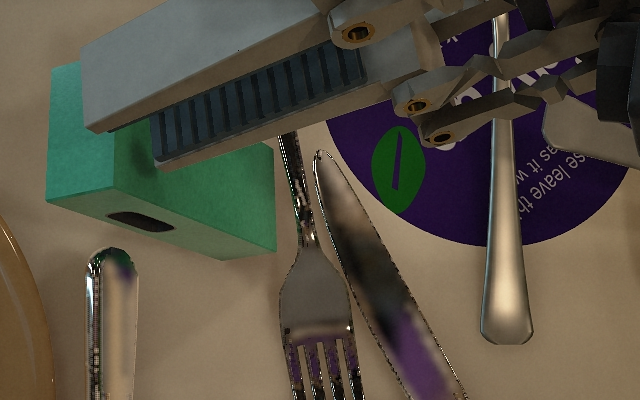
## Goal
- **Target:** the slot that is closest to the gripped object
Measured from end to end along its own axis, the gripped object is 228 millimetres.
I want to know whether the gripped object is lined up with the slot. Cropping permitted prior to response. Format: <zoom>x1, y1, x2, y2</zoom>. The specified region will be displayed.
<zoom>0, 110, 290, 400</zoom>
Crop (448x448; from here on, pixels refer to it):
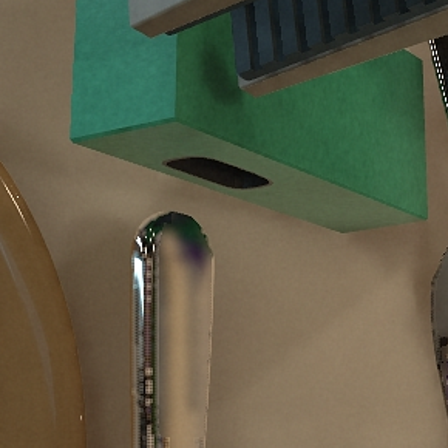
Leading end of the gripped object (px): [175, 214]
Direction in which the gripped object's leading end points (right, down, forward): [-0.04, -0.96, 0.27]
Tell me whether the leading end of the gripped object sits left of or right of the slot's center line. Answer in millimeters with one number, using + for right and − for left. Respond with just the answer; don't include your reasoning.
-8
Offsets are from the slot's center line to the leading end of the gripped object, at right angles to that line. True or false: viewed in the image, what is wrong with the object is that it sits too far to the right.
False
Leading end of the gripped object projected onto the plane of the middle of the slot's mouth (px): [176, 176]
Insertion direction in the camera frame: [-0.05, -0.96, 0.29]
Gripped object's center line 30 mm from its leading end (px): [170, 385]
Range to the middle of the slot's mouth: 23.1 cm
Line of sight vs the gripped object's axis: 78°
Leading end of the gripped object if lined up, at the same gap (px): [220, 211]
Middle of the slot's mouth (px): [221, 173]
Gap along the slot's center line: 7 mm
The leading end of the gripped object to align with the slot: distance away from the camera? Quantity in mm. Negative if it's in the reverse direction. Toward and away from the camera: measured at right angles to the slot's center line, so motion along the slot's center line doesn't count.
-3
